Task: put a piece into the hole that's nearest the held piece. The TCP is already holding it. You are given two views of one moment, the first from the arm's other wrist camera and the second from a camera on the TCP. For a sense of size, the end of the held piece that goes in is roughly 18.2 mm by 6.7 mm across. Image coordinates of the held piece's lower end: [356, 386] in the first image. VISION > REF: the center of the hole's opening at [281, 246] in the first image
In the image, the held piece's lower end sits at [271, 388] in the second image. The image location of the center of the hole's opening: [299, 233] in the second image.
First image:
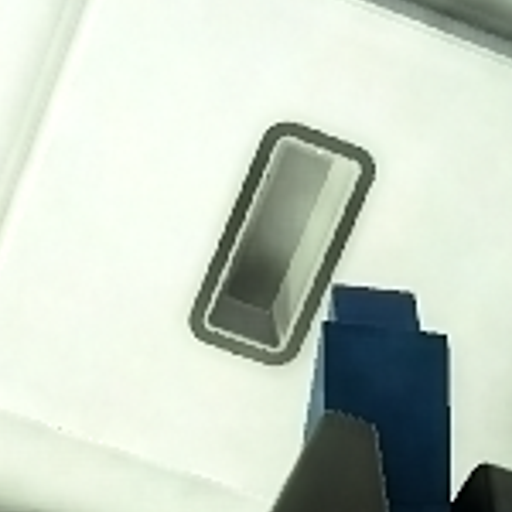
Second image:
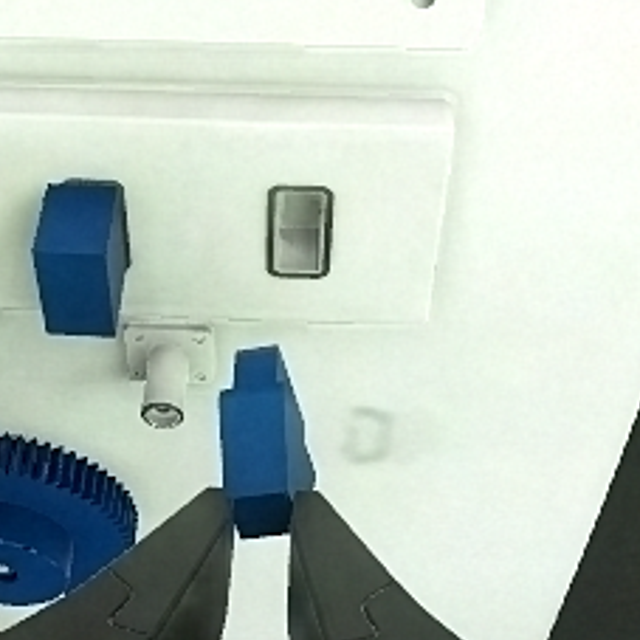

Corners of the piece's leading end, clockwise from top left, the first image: [332, 283], [414, 292], [380, 484], [301, 476]
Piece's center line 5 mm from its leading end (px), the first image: [360, 415]
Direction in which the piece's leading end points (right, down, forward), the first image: [-0.06, -0.50, 0.87]
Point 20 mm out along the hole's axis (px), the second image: [296, 322]
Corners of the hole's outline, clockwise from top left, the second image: [278, 192], [323, 194], [319, 272], [276, 270]
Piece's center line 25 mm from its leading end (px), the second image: [264, 512]
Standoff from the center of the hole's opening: 33.6 mm
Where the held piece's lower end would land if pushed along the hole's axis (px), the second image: [278, 233]
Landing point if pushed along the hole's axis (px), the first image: [316, 257]

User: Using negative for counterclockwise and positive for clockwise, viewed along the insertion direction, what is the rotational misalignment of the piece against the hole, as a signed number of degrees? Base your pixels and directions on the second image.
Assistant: -15°

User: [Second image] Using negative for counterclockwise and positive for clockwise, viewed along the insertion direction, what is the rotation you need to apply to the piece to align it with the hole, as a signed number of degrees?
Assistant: +15°

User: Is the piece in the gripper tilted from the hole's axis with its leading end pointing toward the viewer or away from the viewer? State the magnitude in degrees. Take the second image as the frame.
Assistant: Away, 8°

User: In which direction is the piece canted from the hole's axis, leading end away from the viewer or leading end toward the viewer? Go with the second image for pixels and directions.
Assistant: Away

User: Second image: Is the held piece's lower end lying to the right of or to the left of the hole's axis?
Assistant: Left

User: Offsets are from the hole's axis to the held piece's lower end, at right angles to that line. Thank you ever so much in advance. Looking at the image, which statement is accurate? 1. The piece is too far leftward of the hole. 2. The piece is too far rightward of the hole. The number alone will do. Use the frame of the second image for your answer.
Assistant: 1

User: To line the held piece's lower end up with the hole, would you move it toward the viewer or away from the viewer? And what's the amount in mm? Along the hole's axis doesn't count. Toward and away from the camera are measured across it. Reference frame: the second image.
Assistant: Toward, 0.2 mm
